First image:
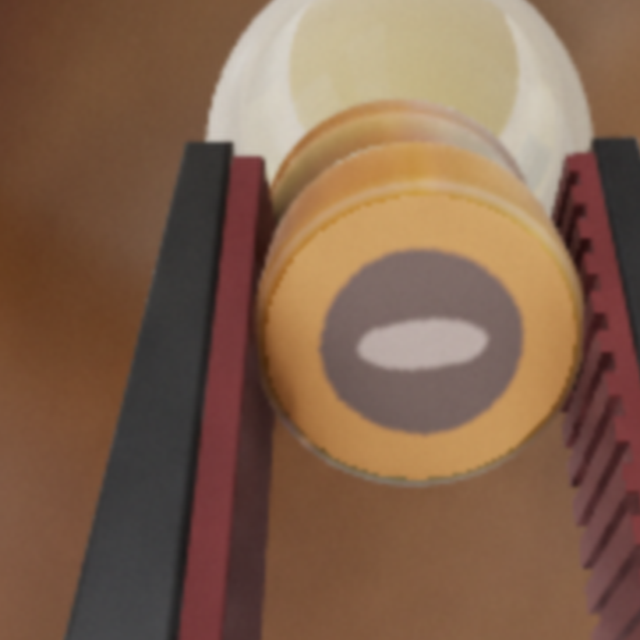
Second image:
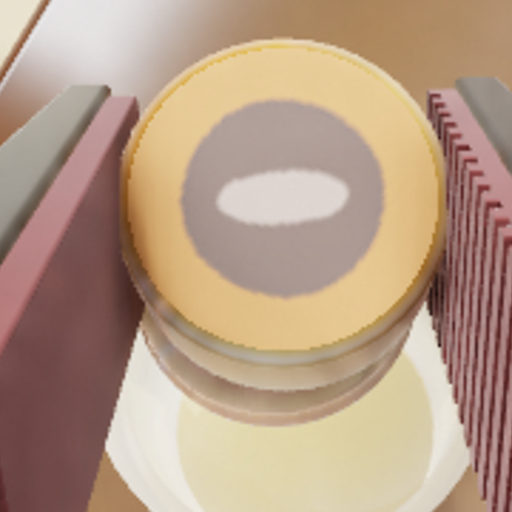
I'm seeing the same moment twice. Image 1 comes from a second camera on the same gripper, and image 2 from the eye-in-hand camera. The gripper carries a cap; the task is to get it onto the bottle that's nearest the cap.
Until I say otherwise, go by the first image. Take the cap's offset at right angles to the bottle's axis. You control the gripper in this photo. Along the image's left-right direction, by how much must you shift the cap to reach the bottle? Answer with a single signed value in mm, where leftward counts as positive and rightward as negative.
+2 mm

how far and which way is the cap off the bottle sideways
2 mm right

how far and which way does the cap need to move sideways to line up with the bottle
2 mm left
